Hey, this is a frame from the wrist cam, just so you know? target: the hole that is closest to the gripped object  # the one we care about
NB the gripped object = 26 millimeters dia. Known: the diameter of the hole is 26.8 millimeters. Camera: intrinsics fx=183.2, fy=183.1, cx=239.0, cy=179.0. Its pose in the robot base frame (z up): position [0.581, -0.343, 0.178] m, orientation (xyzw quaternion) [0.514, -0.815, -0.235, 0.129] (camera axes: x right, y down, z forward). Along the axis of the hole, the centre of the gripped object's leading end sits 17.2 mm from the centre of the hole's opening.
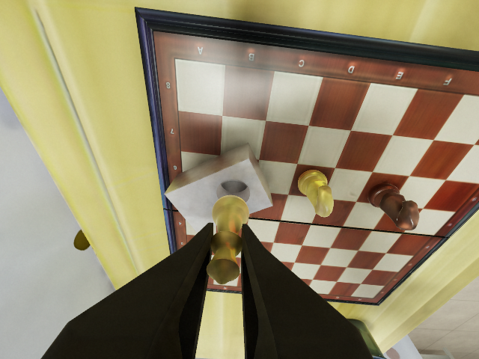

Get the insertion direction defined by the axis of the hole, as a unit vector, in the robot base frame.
[0.00, 0.00, -1.00]
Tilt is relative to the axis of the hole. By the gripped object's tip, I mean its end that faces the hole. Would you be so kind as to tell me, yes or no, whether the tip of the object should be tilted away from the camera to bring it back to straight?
No
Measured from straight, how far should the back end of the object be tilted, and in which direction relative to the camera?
6°, away from the camera
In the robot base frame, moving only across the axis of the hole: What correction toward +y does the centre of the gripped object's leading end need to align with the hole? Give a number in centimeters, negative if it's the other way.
-0.13
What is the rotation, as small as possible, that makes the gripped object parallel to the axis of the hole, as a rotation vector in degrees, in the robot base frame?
[-3, -5, 0]
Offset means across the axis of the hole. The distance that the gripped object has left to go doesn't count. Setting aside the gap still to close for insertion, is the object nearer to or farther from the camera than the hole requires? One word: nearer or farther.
farther
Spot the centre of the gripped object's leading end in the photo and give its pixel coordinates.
(231, 209)
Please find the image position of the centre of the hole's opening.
(233, 193)
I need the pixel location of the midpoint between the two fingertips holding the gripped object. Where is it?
(227, 231)
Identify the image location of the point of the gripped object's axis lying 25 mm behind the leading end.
(227, 233)
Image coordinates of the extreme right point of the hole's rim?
(249, 195)
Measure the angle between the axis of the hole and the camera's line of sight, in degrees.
36
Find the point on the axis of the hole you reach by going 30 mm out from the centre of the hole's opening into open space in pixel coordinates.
(230, 220)
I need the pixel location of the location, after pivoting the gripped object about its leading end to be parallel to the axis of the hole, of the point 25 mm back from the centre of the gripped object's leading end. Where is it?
(228, 236)
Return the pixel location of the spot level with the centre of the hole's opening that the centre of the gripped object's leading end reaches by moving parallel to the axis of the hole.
(232, 195)
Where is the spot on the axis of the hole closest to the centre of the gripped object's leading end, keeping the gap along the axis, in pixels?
(231, 207)
